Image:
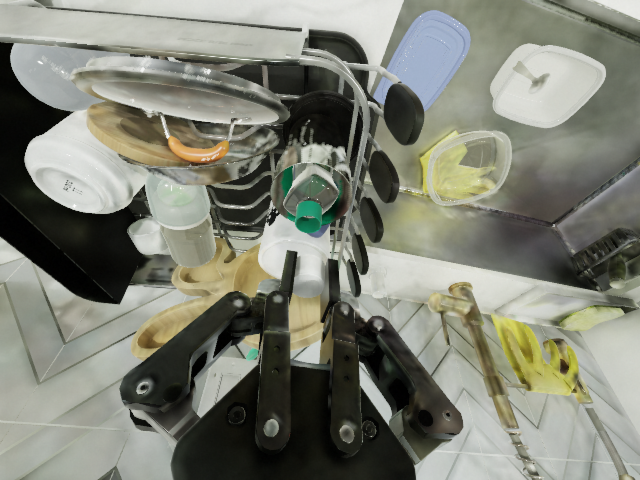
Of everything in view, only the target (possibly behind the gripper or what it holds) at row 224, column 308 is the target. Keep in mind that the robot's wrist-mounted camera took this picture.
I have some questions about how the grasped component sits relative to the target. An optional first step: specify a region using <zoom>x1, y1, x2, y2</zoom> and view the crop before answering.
<zoom>260, 170, 380, 290</zoom>
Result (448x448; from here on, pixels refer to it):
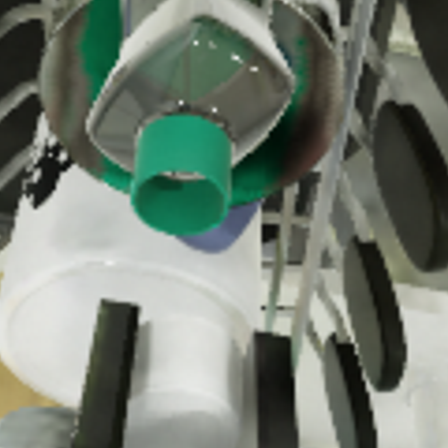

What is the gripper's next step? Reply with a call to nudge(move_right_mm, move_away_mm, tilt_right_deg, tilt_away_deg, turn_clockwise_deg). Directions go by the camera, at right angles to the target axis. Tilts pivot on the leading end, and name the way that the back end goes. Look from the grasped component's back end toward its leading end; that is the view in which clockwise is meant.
nudge(-2.6, -5.8, -2, 11, 0)
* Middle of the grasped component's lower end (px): (179, 361)
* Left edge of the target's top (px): (129, 198)
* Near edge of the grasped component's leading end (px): (183, 314)
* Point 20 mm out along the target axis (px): (172, 279)
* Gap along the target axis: 34.7 mm
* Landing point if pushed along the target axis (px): (190, 223)
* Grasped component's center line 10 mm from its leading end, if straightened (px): (175, 407)
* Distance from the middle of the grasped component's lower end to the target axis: 6.3 mm
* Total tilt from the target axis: 11 degrees
